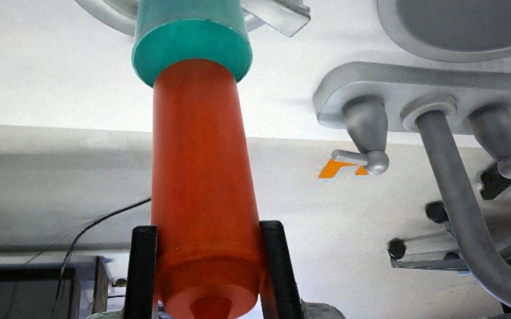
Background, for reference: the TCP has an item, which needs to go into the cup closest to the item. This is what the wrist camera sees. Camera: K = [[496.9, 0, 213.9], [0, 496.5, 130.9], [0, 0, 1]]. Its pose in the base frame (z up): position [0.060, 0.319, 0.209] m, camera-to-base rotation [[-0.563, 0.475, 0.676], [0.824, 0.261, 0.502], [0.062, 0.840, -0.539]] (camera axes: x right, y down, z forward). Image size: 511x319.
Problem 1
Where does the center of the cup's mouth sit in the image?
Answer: (192, 61)
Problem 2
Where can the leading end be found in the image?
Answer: (195, 91)
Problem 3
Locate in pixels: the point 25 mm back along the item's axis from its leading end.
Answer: (198, 135)
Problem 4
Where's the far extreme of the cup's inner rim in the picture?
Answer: (194, 96)
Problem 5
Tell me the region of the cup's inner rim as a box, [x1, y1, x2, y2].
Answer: [134, 20, 249, 96]
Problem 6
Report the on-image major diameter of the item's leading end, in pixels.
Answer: 84
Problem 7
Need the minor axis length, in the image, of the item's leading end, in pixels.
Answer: 63
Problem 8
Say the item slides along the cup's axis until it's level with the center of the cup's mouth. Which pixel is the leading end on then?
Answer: (194, 81)
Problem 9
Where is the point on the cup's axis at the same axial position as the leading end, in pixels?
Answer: (193, 71)
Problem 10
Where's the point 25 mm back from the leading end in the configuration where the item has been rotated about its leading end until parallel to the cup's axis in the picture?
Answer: (198, 143)
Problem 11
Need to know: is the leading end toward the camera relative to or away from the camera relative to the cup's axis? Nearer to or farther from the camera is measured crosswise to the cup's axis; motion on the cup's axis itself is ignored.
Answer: away
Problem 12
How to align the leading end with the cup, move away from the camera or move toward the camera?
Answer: toward
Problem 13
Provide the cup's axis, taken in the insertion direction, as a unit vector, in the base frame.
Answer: [0.00, 0.00, -1.00]
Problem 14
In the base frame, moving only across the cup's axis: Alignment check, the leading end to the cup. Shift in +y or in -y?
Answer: -y
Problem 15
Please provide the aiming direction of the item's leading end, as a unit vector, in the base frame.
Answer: [0.17, 0.09, -0.98]
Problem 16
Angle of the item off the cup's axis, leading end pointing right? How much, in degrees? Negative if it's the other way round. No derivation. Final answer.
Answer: -1
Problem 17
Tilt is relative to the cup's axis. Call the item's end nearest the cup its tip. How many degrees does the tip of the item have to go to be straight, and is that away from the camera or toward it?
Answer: 11°, toward the camera
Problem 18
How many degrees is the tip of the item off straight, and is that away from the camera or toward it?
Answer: 11°, away from the camera
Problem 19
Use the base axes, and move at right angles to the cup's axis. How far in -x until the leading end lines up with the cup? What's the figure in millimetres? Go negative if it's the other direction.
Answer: 10
